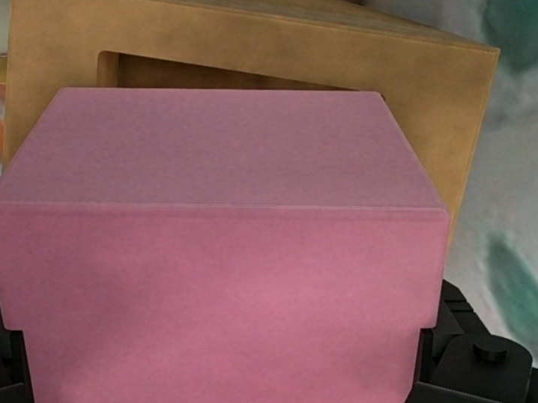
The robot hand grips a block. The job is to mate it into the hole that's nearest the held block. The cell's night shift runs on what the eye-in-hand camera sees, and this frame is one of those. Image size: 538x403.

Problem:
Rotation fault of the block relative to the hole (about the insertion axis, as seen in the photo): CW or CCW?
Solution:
CCW

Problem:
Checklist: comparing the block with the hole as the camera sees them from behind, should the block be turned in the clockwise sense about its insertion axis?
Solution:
Yes

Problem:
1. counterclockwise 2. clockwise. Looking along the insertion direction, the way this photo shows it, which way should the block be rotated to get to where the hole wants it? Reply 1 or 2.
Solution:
2

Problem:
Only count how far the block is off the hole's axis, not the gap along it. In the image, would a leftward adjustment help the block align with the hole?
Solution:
No

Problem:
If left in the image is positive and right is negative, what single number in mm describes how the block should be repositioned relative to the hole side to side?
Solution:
-0.7 mm

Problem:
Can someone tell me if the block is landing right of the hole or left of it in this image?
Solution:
It's landing left of it.

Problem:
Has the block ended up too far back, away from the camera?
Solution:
No

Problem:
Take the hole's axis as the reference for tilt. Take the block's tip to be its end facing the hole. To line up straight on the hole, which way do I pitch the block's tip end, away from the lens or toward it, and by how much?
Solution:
Away from the lens, 10°
